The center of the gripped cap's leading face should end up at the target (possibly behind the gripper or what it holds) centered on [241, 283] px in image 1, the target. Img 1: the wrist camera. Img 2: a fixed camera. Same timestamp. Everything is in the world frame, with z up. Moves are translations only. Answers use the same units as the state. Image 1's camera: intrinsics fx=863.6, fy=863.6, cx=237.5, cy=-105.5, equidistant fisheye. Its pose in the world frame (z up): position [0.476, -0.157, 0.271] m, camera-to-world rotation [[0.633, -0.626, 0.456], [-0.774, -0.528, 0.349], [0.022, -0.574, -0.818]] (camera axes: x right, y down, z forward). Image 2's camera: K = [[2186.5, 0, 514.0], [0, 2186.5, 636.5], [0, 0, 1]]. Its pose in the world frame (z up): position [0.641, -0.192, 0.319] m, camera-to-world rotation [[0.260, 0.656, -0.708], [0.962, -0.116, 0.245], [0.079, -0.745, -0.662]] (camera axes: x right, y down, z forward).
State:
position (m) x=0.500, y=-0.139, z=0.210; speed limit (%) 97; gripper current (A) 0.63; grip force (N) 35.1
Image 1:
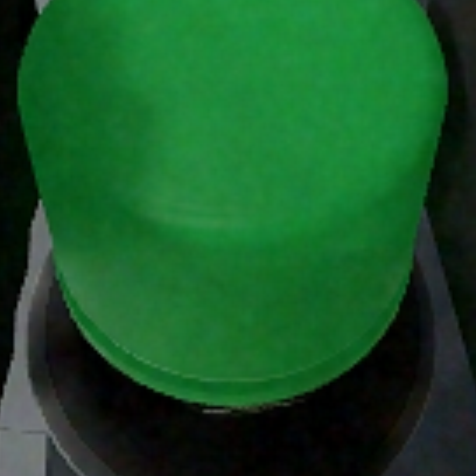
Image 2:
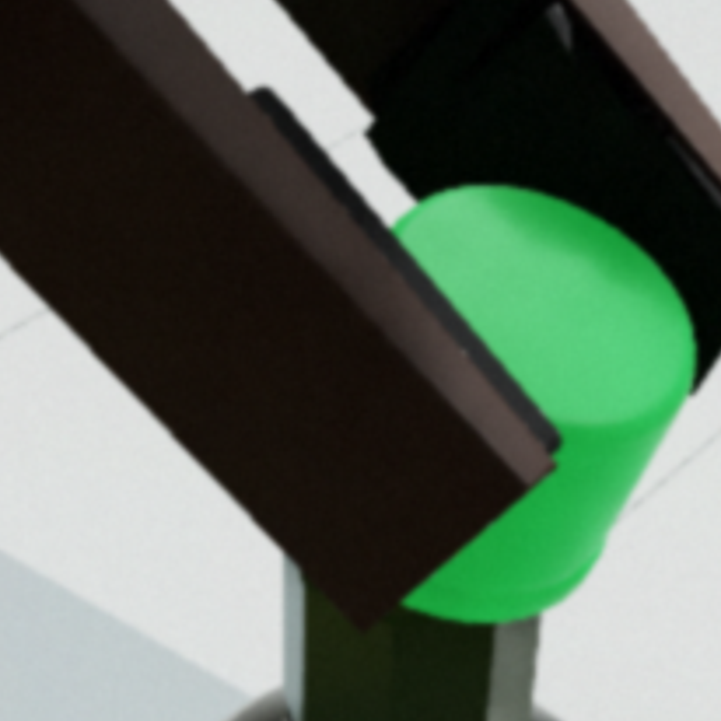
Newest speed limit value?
97%
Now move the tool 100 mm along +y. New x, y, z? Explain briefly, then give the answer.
Now at x=0.500, y=-0.139, z=0.210
Move by x=0.000, y=0.100, z=0.000
x: 0.500 + 0.000 = 0.500
y: -0.139 + 0.100 = -0.039
z: 0.210 + 0.000 = 0.210
So: x=0.500, y=-0.039, z=0.210
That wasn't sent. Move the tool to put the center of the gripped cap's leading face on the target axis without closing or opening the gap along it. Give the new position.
x=0.499, y=-0.141, z=0.210
